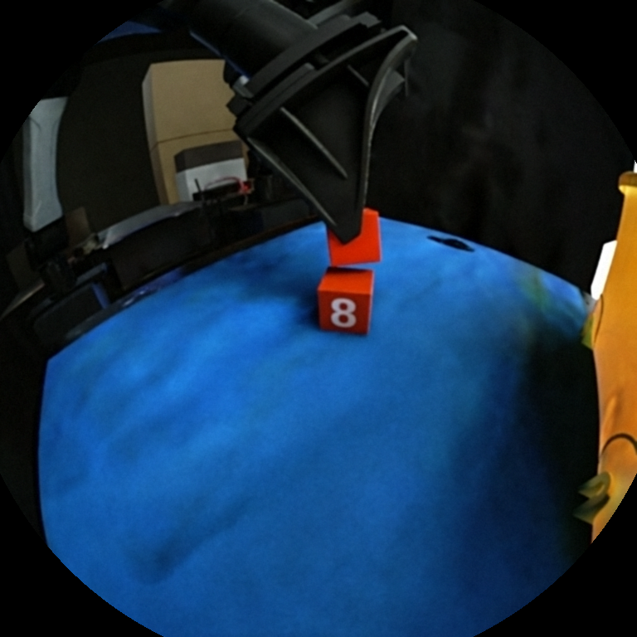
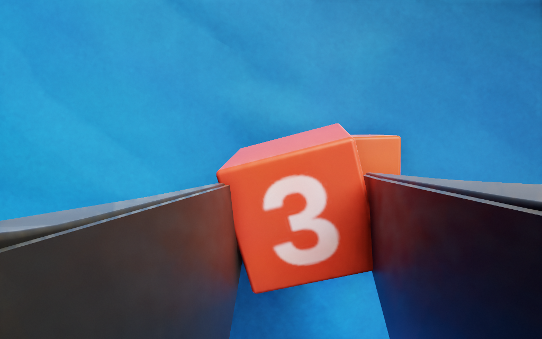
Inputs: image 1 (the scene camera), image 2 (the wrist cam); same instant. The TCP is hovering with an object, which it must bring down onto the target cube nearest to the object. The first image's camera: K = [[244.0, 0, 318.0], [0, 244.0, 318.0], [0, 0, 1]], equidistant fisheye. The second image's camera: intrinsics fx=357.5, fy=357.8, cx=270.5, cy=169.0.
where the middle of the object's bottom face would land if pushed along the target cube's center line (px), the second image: x=298, y=181
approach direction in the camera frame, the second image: [-0.04, -0.11, 0.99]
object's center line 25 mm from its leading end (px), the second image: x=300, y=213
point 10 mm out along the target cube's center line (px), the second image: x=363, y=190
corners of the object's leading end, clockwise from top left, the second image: x=238, y=148, x=339, y=122, x=362, y=220, x=265, y=241
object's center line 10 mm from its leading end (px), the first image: x=351, y=242

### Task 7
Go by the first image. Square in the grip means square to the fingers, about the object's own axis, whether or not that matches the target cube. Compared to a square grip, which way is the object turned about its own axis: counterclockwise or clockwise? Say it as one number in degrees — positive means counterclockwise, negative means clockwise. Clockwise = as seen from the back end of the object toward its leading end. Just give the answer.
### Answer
+11

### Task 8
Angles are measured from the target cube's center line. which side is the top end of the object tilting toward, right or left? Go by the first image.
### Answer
left
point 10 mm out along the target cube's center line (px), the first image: x=347, y=262
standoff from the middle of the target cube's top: 5.5 mm

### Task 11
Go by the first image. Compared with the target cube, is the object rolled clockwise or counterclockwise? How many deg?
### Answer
counterclockwise, 14°
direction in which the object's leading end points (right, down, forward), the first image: [0.14, 0.86, 0.48]
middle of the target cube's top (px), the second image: x=353, y=185

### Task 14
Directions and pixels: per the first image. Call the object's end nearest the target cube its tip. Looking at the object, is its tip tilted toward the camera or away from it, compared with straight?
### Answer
toward
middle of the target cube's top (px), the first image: x=347, y=278

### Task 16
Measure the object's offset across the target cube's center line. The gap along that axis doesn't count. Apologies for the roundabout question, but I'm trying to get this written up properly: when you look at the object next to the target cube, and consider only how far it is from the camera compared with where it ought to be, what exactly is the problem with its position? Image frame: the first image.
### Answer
It's too far from the camera

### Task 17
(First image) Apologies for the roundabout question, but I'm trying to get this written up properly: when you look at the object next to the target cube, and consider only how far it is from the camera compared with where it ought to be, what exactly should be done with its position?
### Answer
Move it closer to the camera
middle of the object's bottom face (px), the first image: x=353, y=258
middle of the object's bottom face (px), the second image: x=301, y=184
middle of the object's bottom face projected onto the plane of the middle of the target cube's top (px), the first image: x=353, y=265
